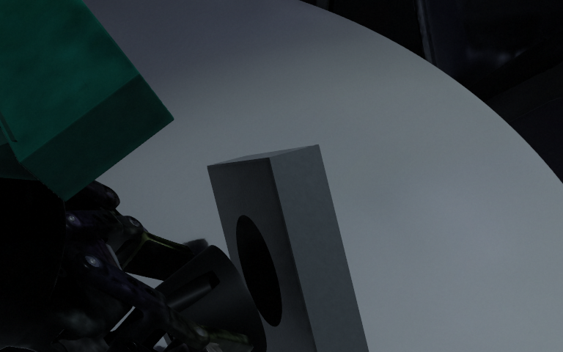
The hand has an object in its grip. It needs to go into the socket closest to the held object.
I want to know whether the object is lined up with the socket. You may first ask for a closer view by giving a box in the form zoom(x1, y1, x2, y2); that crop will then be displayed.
zoom(160, 102, 410, 352)
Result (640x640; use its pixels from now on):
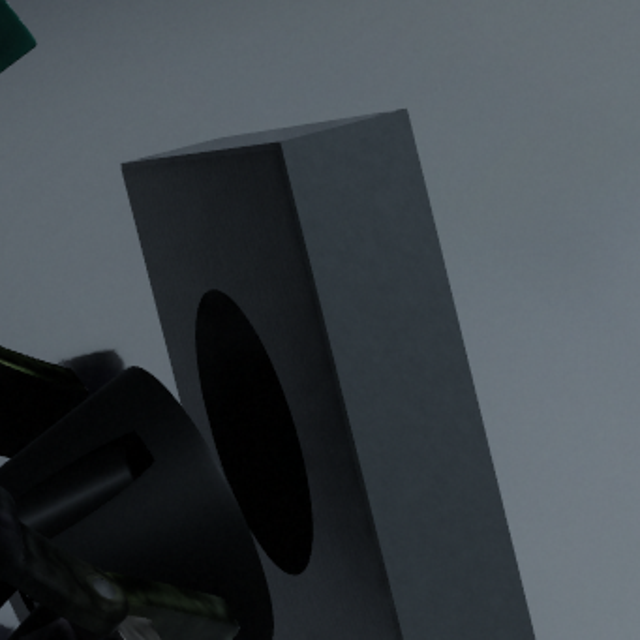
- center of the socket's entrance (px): (250, 432)
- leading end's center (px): (193, 508)
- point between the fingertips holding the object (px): (140, 530)
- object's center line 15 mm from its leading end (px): (128, 541)
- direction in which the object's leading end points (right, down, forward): [0.85, -0.38, 0.37]
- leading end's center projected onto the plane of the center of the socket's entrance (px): (295, 474)
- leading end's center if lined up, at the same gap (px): (154, 462)
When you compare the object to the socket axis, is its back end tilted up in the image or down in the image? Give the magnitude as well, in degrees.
8 degrees down
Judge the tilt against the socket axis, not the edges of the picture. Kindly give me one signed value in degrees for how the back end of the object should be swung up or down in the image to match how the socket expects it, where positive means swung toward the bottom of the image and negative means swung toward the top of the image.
-8°
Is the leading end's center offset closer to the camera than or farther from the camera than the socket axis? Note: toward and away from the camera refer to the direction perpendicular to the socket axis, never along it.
closer
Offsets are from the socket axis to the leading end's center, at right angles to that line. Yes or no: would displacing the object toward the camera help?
No
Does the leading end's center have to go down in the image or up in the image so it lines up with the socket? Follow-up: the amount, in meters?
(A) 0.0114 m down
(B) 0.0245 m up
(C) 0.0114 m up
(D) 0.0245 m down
C
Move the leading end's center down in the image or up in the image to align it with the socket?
up
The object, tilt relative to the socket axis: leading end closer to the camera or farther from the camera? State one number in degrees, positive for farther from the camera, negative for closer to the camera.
1
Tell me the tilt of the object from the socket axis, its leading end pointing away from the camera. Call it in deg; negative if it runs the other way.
1
